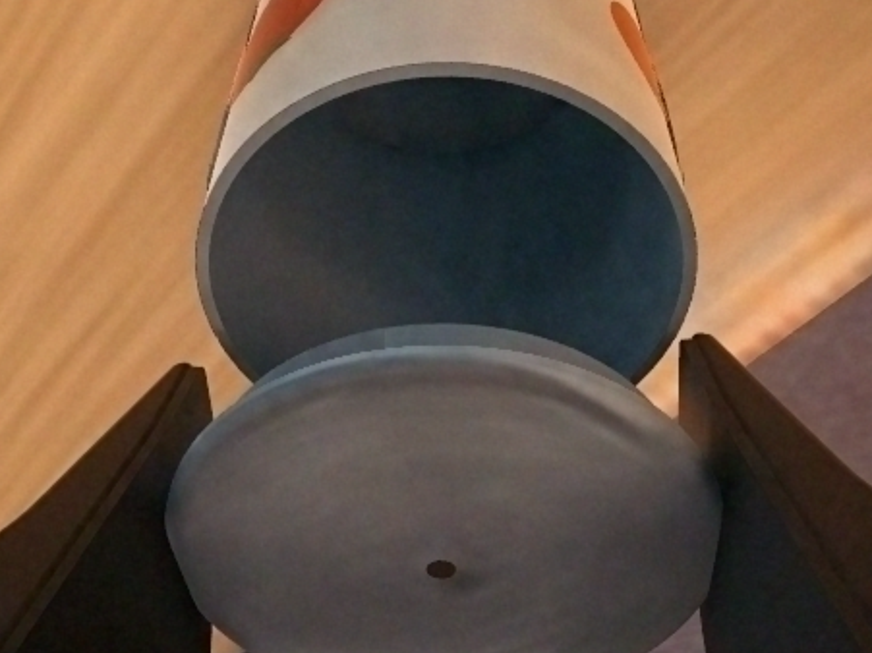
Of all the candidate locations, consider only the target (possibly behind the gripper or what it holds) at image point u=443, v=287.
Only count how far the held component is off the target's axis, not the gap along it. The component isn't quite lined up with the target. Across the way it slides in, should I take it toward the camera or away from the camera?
toward
